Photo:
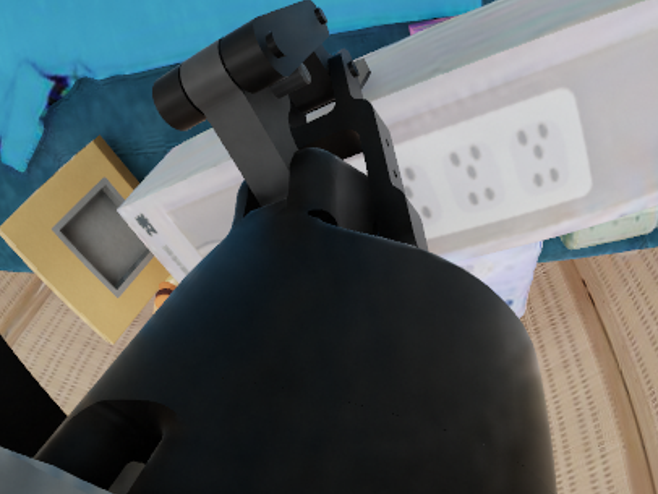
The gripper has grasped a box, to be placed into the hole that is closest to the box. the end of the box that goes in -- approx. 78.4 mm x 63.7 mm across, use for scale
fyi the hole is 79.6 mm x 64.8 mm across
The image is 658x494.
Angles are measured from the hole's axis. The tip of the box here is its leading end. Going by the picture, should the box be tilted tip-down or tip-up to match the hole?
tip-up
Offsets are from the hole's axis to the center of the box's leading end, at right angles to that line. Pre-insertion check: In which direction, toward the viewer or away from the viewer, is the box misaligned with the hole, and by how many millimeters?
Toward the viewer, 14.2 mm
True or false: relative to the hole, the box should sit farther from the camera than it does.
True
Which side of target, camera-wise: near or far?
Near.
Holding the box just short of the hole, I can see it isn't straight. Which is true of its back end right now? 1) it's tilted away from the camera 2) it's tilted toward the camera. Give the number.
1
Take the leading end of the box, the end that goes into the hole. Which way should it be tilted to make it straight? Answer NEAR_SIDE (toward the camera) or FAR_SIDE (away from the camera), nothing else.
FAR_SIDE
